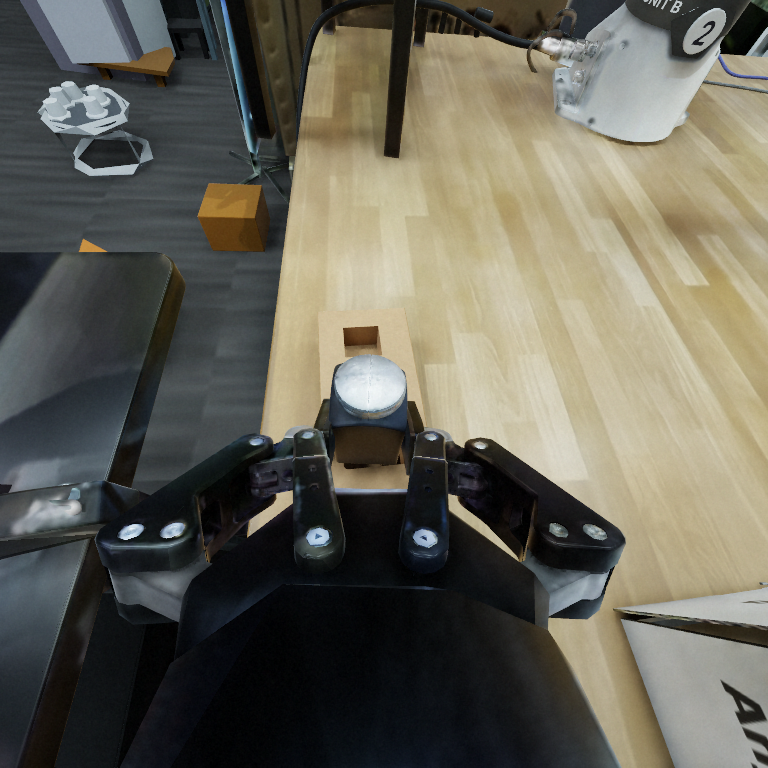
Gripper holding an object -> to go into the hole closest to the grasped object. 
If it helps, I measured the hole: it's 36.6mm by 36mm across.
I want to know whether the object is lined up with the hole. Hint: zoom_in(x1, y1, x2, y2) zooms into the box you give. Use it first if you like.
zoom_in(310, 340, 480, 510)
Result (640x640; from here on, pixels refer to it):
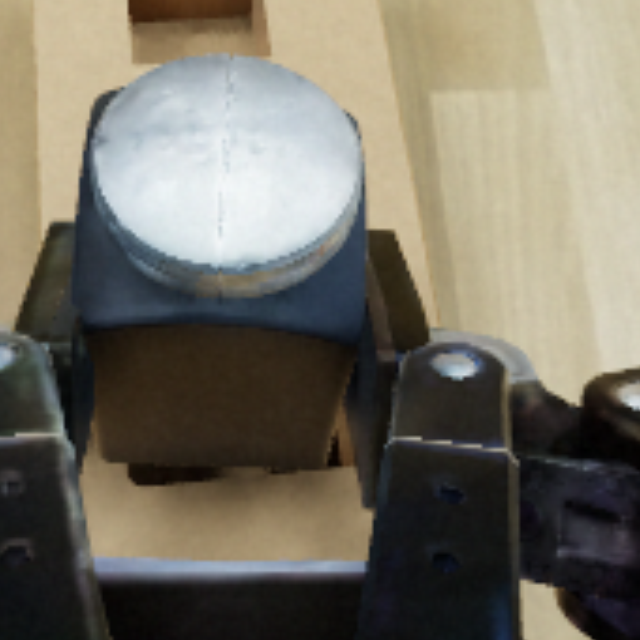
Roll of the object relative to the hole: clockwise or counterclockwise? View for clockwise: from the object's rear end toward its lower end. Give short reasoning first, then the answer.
Across its lower end, its midline runs from (105, 356) to (327, 365)
Matched to the hole, that would run from (105, 370) to (326, 351)
So it's rolled about 8° clockwise
Answer: Clockwise
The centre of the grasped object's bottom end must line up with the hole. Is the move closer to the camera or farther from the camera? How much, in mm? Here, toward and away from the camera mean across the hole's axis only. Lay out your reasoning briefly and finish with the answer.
Lower end at (217, 360), hole at (235, 366)
Gap along the axis ≈ 1.1 mm
Pushed straight in, it lands at (216, 363)
Its miss has a component of 1.7 px farther from the camera
Scale that way ≈ 5.92 px/mm
Offset = 1.7 / 5.92 = 0.3 mm
Answer: Closer, 0.3 mm
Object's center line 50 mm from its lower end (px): (228, 217)
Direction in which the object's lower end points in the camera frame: [-0.07, 0.49, 0.87]
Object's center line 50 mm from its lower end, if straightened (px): (226, 222)
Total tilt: 1°
